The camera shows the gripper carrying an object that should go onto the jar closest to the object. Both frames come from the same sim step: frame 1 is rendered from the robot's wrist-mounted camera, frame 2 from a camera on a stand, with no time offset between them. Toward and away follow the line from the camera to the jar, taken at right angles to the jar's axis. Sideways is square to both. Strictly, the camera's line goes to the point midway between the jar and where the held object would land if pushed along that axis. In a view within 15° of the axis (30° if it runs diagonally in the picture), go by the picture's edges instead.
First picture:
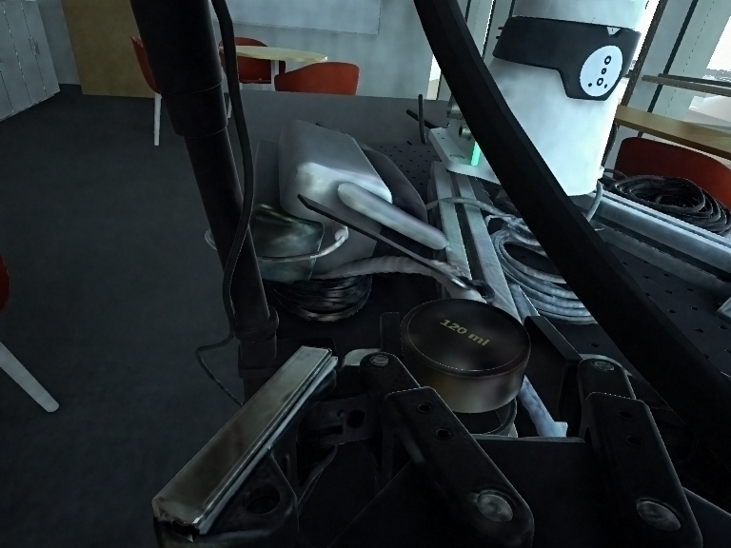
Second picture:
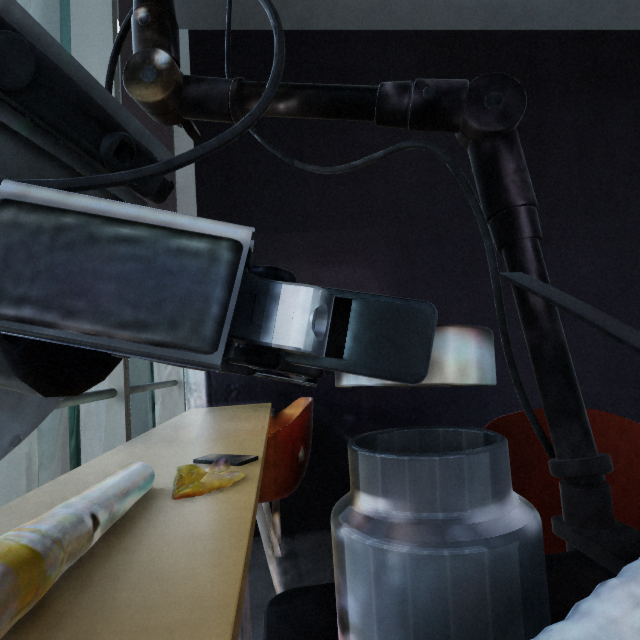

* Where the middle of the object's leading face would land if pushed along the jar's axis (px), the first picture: (451, 393)
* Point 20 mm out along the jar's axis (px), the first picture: (472, 354)
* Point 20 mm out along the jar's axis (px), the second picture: (417, 370)
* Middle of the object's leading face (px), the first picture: (459, 366)

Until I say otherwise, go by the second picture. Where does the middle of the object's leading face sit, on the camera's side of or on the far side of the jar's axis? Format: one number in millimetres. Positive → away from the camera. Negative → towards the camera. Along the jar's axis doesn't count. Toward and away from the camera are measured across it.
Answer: 4
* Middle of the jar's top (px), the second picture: (423, 437)

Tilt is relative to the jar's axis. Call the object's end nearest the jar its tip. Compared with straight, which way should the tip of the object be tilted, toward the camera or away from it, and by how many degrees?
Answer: Away from the camera, 4°

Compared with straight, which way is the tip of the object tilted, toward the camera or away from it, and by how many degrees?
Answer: Toward the camera, 4°
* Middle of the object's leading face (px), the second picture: (412, 386)
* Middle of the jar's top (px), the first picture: (461, 390)
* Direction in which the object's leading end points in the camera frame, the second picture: [0.01, 0.99, -0.16]
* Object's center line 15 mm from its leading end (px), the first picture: (463, 334)
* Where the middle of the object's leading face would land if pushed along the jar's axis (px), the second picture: (416, 434)

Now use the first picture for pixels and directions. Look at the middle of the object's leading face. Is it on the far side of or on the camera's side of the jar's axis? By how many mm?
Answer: Camera's side, 3 mm

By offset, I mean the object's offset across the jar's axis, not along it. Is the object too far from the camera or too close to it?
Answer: Too close to the camera, by 3 mm.

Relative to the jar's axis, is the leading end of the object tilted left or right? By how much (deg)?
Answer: Right, 5 deg
